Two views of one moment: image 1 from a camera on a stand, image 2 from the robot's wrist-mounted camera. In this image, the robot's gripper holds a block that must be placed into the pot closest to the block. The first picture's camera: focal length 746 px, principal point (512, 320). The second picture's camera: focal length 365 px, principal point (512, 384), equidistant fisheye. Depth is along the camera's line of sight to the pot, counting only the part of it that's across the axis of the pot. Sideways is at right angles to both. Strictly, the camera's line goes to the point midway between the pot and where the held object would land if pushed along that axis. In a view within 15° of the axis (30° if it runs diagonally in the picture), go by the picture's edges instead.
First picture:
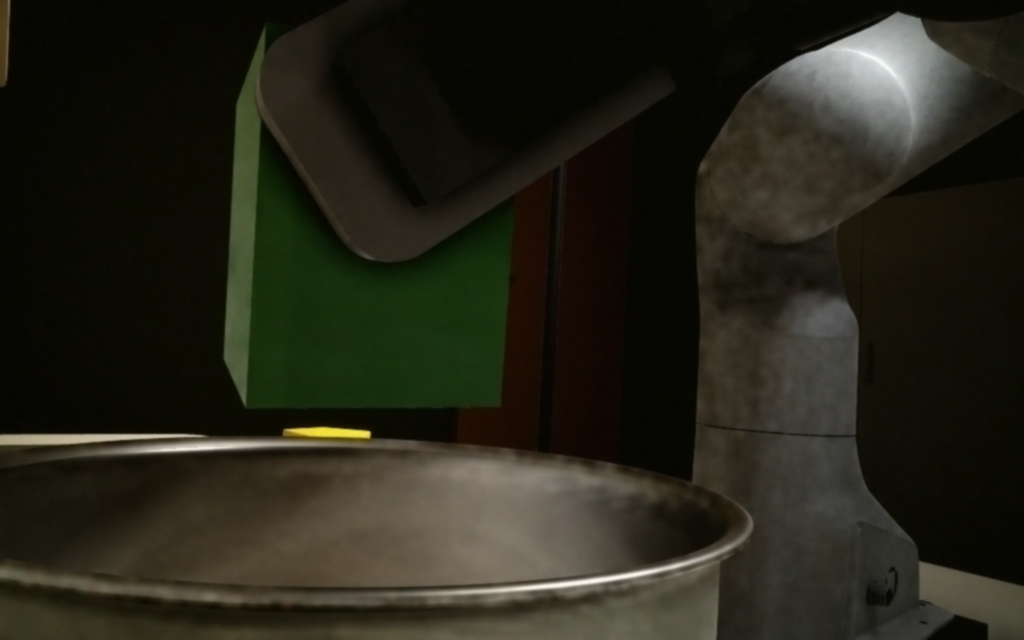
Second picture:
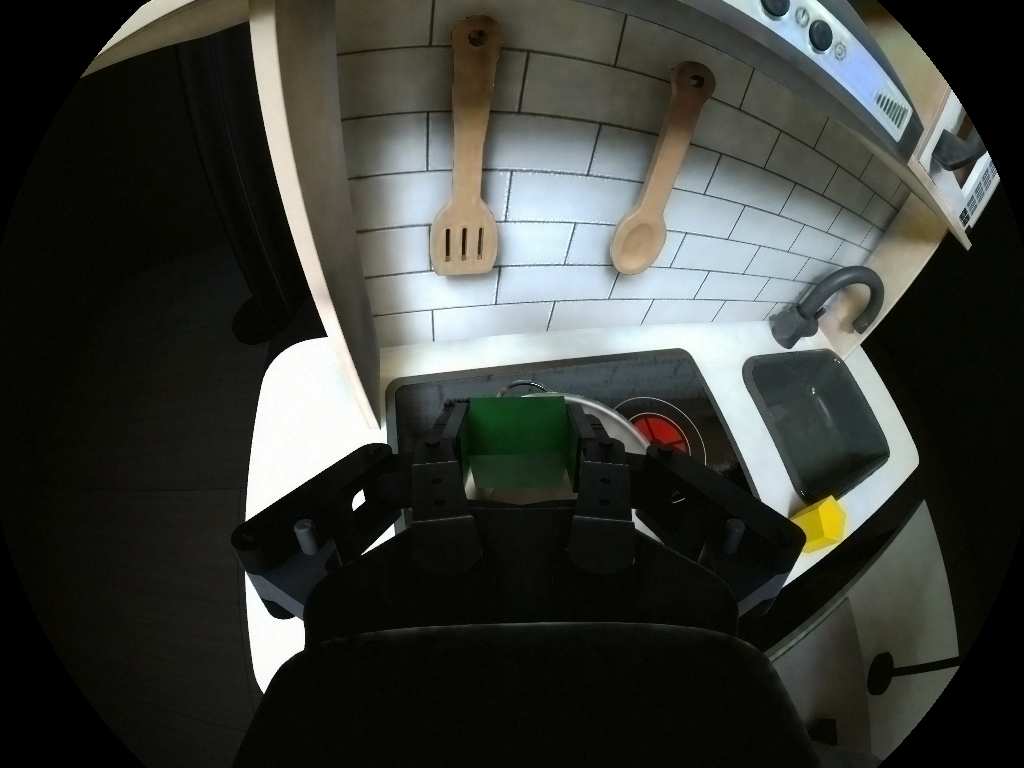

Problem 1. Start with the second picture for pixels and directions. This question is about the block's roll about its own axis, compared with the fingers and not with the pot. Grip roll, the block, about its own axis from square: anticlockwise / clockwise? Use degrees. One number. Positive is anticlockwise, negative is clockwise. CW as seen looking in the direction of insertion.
1.7
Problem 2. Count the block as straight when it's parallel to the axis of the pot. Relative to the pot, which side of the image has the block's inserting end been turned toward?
Right
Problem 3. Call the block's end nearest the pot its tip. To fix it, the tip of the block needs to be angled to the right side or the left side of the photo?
It needs to be angled to the left side.
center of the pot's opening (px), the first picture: (358, 477)
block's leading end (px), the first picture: (343, 379)
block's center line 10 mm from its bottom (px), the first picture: (348, 299)
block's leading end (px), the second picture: (517, 462)
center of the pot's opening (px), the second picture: (566, 490)
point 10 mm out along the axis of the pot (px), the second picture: (571, 484)
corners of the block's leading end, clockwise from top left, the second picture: (476, 438), (555, 436), (560, 486), (475, 488)
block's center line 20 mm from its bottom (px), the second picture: (517, 442)
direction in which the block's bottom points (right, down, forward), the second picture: [0.00, 0.60, 0.80]
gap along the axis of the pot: 16.4 mm
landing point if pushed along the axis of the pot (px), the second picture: (513, 474)
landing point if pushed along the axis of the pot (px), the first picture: (334, 512)
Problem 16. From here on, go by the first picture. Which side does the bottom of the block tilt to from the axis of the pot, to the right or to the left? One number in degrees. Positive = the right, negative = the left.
0.6
